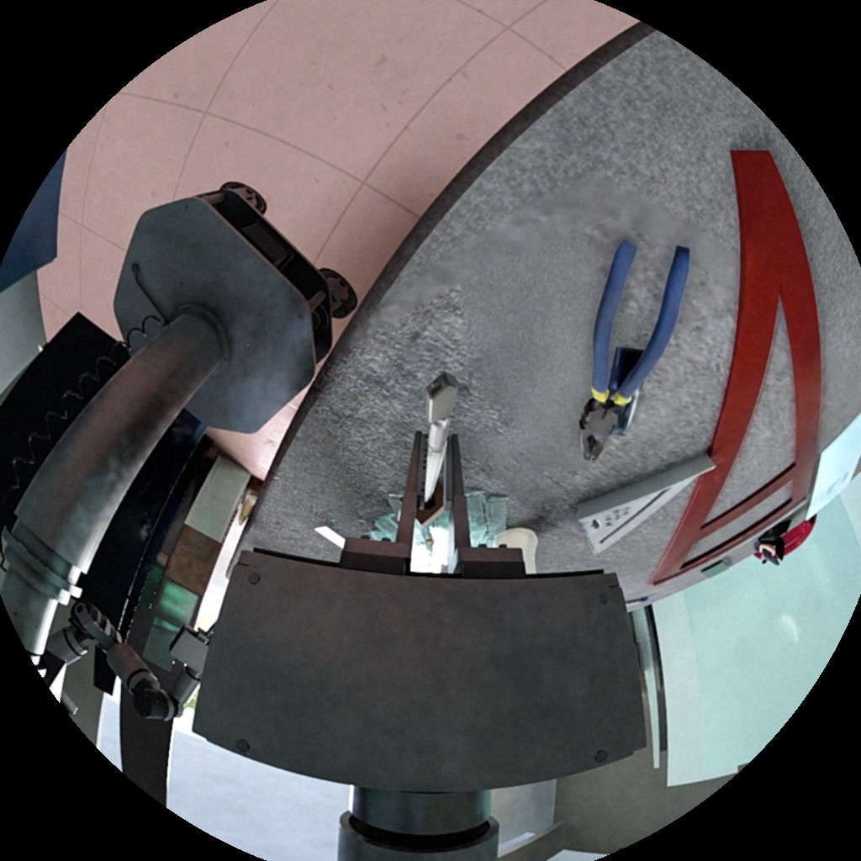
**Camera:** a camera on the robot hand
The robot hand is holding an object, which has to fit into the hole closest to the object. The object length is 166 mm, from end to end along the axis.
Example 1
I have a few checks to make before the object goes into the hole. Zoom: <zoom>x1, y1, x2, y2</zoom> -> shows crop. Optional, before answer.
<zoom>370, 440, 470, 540</zoom>
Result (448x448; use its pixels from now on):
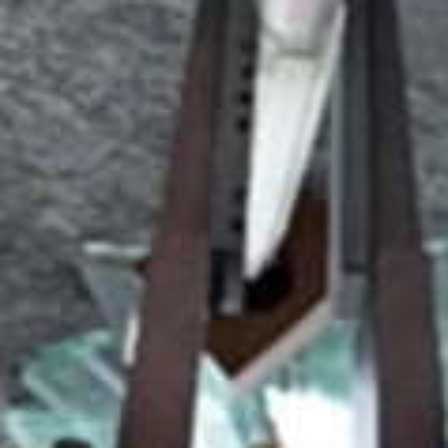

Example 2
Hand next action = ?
Swing the object's tail end 6° to the left and 6° toward the bottom of the picture, pivoting on its leading end. Move the object 2.1 mm toward the bottom of the picture. Then guide it straight in.

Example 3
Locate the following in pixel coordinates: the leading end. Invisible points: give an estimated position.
(247, 261)

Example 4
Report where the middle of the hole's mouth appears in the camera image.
(254, 273)

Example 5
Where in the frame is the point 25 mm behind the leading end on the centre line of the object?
(255, 223)

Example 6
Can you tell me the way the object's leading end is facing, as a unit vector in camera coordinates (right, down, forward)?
[-0.07, 0.46, 0.88]

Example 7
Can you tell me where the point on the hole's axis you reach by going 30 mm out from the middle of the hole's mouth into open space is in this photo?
(248, 246)

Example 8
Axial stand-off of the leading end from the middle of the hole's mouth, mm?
Can't tell exactly when looking along the axis: probably 0 to 11 mm. A side view would settle it.

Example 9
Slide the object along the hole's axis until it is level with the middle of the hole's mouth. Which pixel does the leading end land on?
(247, 262)
